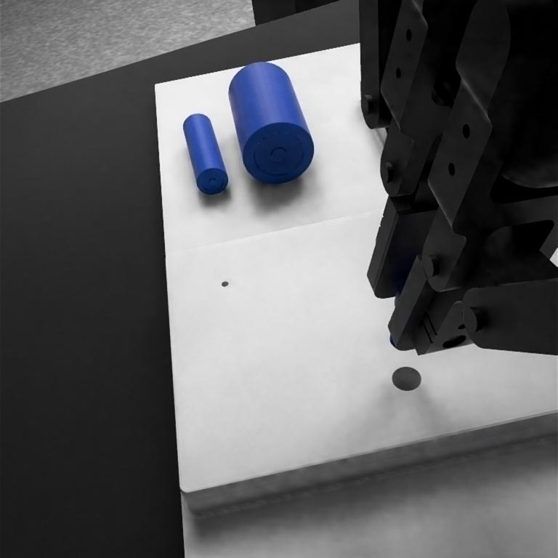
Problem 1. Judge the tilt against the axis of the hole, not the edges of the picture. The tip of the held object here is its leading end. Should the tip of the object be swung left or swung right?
It should be swung right.

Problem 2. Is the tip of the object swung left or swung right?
It's swung left.

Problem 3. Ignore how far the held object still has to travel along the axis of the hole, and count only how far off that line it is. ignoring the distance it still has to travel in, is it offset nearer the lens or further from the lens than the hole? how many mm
further from the lens, 6.8 mm

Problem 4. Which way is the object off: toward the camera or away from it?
Away from the camera, 6.8 mm.

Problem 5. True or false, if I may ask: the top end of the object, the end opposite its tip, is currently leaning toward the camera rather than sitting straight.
True

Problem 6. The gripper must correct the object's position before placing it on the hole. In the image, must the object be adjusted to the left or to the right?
To the right
